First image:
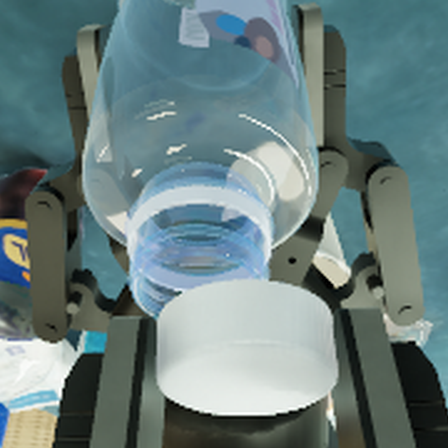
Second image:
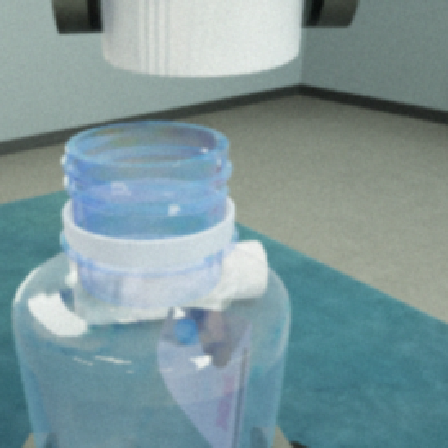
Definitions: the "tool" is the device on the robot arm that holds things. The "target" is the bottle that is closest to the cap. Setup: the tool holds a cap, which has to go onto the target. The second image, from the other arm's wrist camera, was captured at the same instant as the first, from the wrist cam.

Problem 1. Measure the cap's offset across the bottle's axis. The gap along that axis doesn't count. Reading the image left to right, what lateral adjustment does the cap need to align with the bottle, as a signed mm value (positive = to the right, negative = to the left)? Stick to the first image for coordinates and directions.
-8.7 mm

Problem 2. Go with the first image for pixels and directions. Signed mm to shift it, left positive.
8.7 mm

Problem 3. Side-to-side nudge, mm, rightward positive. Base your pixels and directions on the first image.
-8.7 mm

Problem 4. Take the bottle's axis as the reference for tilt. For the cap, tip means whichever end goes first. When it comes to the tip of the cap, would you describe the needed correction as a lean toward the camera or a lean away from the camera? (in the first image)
Away

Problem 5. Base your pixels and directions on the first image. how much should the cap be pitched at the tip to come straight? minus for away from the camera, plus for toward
-5°

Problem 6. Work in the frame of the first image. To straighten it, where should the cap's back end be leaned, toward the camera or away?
It should be leaned toward the camera.

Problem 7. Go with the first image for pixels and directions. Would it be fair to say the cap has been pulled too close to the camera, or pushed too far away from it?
pulled

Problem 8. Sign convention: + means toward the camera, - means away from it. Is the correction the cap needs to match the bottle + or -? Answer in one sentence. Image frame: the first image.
The correction is -.
